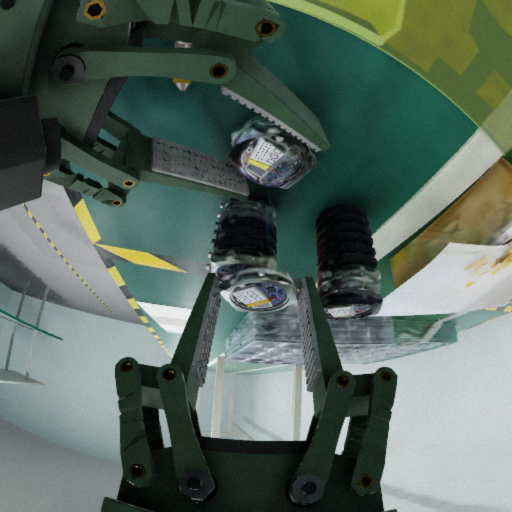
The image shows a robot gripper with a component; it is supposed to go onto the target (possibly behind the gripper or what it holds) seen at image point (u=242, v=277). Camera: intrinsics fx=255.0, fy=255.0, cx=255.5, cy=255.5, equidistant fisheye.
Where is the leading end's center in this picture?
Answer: [260, 285]
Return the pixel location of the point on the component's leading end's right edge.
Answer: [292, 287]
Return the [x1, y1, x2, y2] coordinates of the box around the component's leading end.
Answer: [227, 266, 293, 301]
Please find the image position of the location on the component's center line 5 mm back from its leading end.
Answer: [259, 292]
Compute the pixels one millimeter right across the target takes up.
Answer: 1.5
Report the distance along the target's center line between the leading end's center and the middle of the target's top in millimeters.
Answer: 5.5 mm
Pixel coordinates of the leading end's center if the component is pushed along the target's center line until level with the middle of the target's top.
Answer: [260, 278]
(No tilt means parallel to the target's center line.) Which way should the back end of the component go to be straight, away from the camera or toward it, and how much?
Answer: Away from the camera, 9.8 degrees.
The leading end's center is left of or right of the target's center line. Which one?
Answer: right
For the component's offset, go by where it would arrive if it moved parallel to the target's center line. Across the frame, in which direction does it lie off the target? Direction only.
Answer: right
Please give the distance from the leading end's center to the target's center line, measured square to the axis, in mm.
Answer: 11.9 mm
